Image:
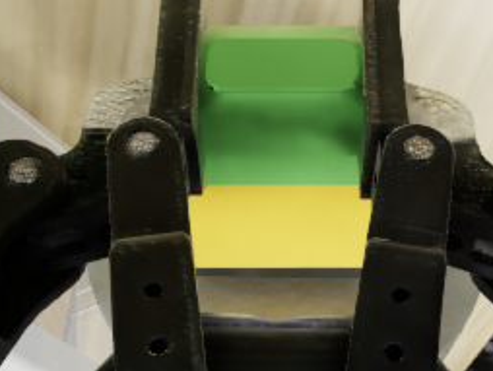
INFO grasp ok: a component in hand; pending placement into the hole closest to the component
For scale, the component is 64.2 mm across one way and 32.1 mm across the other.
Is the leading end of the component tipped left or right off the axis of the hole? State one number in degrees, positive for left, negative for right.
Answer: -1
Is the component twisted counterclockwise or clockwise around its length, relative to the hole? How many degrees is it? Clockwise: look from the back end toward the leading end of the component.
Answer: counterclockwise, 1 degree
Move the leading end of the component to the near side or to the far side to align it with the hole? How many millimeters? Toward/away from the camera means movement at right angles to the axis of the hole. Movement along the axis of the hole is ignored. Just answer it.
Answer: far side, 2.9 mm
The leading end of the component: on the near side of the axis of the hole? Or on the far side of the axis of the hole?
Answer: near side
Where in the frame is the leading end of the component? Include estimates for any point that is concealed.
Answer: (287, 209)
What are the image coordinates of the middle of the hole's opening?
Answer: (288, 221)
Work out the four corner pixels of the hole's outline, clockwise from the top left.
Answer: (174, 165), (403, 169), (406, 279), (166, 275)
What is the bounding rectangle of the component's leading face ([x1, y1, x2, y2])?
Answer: [160, 154, 413, 268]
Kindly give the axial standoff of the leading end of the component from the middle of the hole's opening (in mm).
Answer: 14.8 mm
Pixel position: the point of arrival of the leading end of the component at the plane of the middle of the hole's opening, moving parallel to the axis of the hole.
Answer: (287, 231)
